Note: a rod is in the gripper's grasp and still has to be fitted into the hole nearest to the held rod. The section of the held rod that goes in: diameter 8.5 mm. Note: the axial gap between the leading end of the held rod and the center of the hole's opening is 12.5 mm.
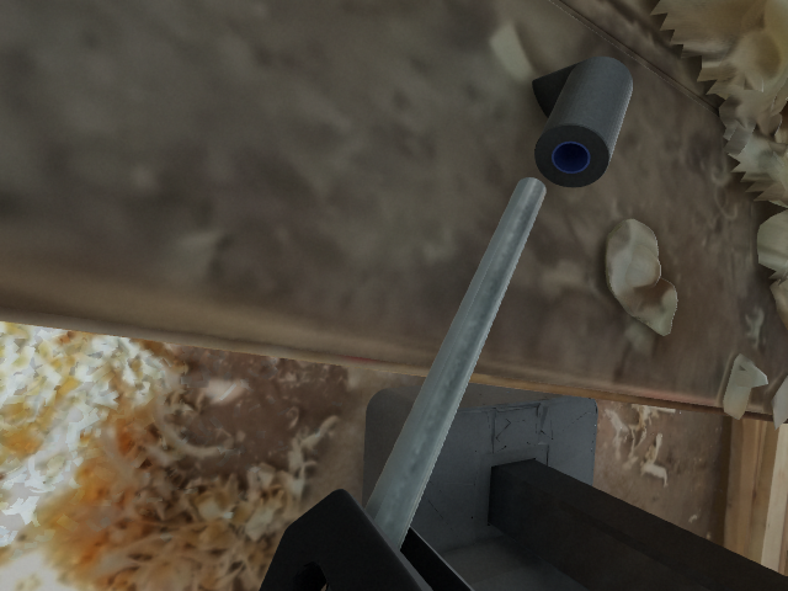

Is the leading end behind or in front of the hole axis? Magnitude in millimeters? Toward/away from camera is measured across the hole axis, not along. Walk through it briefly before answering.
Leading end at [531, 187], hole at [570, 157]
Gap along the axis ≈ 12.5 mm
Pushed straight in, it lands at [543, 162]
Its miss has a component of 13.8 px away from the viewer
Scale that way ≈ 2.95 px/mm
Offset = 13.8 / 2.95 = 4.7 mm
=> Behind, 4.7 mm
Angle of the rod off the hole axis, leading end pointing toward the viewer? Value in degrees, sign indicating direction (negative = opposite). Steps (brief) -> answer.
If it were straight, the rod would be seen about 39° from end-on
It's seen about 39° from end-on
Its back end leans 39 - 39 = 0°
=> 0
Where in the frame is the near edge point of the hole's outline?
[576, 144]
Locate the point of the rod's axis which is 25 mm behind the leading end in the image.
[506, 246]
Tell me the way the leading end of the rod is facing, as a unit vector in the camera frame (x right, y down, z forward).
[0.41, -0.72, 0.56]
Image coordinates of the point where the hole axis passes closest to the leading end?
[560, 183]
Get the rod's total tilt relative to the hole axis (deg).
1 degree
